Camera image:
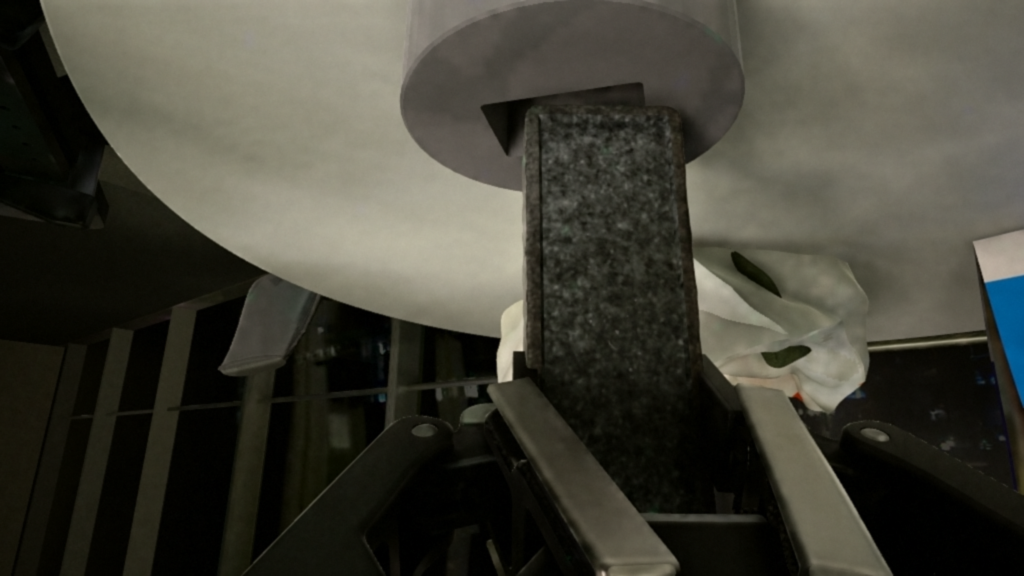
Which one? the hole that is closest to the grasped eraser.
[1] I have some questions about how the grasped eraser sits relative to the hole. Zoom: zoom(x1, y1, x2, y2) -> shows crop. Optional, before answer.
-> zoom(300, 0, 850, 550)
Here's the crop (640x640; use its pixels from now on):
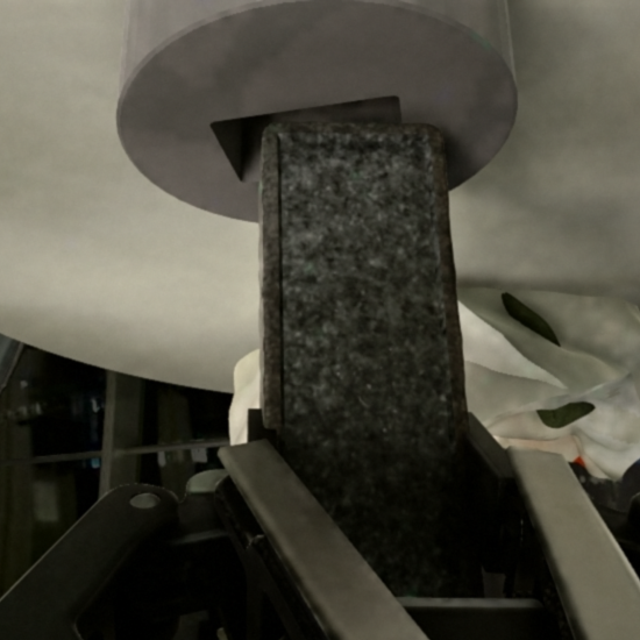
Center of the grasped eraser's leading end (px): (343, 151)
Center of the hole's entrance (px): (311, 143)
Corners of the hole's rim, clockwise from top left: (207, 122), (399, 94), (405, 163), (241, 183)
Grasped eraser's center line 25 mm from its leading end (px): (347, 230)
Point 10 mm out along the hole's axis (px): (311, 174)
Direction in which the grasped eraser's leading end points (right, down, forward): [0.00, -0.96, 0.28]
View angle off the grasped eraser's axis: 59°
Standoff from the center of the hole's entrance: 2.2 mm
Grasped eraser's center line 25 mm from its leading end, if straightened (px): (345, 230)
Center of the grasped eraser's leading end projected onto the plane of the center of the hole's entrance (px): (343, 144)
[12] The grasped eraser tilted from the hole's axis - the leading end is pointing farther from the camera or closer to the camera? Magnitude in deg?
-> 0°
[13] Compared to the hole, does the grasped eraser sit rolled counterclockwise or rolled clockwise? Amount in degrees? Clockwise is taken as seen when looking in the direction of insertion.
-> 16° clockwise
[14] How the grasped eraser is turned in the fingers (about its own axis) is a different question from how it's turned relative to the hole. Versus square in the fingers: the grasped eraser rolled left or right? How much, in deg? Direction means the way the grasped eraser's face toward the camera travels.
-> 0°
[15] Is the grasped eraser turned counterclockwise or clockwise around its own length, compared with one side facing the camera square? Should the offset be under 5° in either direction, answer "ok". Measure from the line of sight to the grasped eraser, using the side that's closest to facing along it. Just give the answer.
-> Clockwise
